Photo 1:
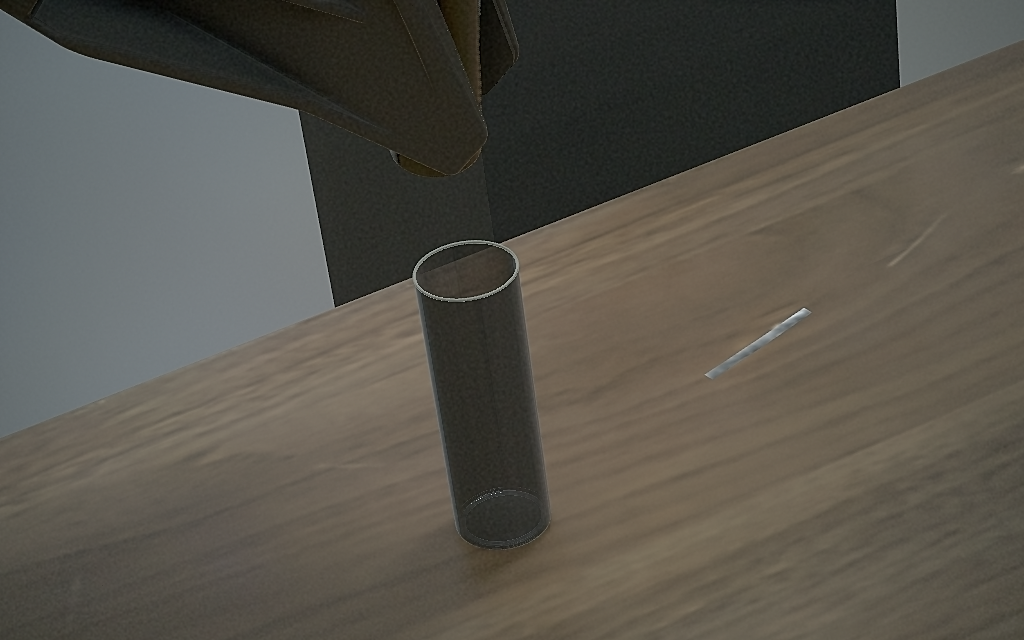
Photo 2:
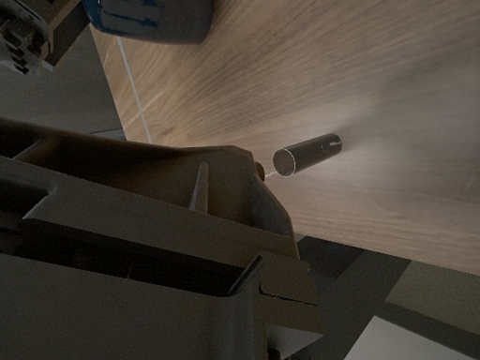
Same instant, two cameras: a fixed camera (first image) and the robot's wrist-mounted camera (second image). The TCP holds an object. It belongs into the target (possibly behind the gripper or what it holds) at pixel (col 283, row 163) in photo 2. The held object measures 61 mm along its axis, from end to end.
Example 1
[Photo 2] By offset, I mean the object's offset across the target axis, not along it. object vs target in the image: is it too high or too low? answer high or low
low
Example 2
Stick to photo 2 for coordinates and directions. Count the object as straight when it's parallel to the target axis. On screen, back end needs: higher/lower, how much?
Lower, 14°
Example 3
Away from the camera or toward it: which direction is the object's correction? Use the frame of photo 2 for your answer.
Away from the camera.
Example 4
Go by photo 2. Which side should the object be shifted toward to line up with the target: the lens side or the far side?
the far side
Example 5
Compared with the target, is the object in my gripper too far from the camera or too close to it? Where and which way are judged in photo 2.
It's too close to the camera.
